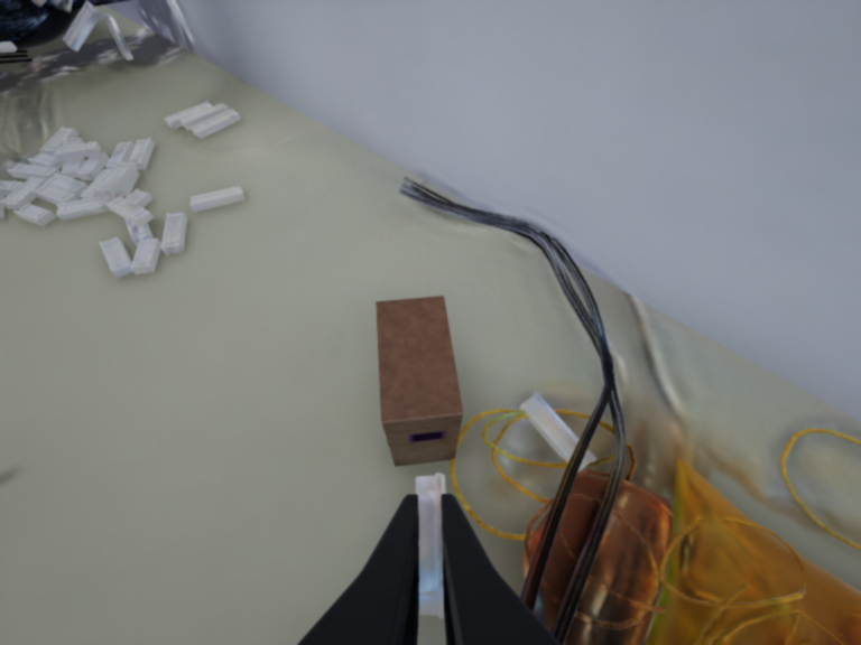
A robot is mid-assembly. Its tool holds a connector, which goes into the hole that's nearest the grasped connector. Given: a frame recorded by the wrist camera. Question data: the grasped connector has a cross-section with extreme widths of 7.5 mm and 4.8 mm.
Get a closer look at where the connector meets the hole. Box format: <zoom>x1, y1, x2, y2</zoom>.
<zoom>280, 425, 500, 645</zoom>
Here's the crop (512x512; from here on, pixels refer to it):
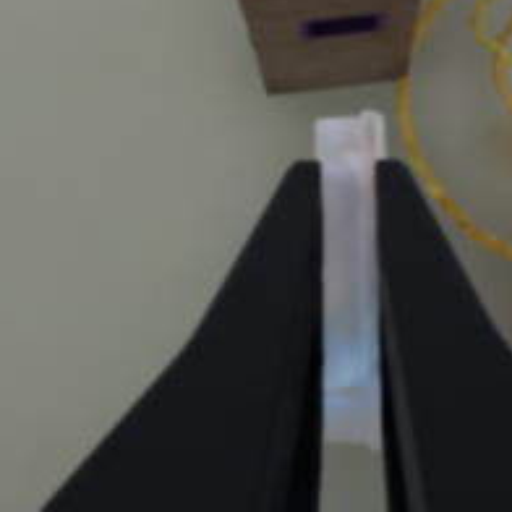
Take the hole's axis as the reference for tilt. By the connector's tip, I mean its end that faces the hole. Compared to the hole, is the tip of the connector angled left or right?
Right.
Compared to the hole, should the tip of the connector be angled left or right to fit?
Left.
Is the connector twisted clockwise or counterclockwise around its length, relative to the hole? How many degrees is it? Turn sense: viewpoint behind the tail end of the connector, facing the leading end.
18 degrees counterclockwise
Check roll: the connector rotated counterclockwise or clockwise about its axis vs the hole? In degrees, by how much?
18 degrees counterclockwise
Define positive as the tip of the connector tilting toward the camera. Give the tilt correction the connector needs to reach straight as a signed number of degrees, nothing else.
-4
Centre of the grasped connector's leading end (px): (348, 114)
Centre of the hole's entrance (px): (343, 26)
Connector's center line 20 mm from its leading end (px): (352, 310)
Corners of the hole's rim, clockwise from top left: (307, 22), (377, 14), (376, 29), (309, 37)
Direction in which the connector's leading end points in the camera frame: [-0.02, -0.87, 0.50]
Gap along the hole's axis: 10.5 mm
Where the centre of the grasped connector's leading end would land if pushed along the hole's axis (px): (339, 26)
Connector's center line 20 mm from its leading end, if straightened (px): (369, 308)
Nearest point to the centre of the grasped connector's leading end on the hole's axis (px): (352, 113)
